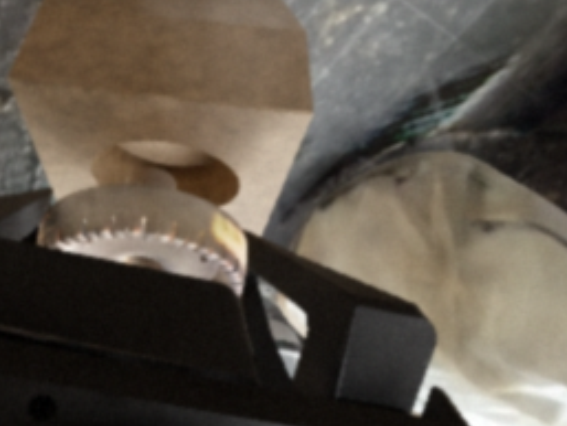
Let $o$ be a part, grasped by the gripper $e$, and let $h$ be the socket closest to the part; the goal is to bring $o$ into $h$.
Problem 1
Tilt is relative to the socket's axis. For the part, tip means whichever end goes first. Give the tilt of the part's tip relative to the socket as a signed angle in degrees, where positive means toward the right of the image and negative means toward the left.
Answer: -2.4°
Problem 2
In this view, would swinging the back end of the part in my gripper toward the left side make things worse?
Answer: No
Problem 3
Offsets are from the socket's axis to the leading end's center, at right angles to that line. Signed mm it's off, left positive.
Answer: 5.2 mm
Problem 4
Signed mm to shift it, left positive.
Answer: -5.2 mm
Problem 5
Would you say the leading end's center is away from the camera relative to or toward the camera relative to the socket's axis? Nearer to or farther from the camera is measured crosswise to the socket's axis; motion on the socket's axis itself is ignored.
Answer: Toward
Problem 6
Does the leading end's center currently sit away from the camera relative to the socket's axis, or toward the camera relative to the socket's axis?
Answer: Toward
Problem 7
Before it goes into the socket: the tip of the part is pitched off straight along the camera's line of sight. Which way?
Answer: Away from the lens
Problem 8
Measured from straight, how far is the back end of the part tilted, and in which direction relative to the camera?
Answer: 8.2°, toward the camera
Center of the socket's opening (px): (164, 180)
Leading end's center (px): (151, 181)
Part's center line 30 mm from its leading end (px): (141, 260)
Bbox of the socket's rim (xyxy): [90, 140, 239, 212]
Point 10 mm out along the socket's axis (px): (160, 204)
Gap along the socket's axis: 5.9 mm
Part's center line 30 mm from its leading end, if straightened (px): (136, 264)
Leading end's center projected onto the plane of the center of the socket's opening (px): (153, 167)
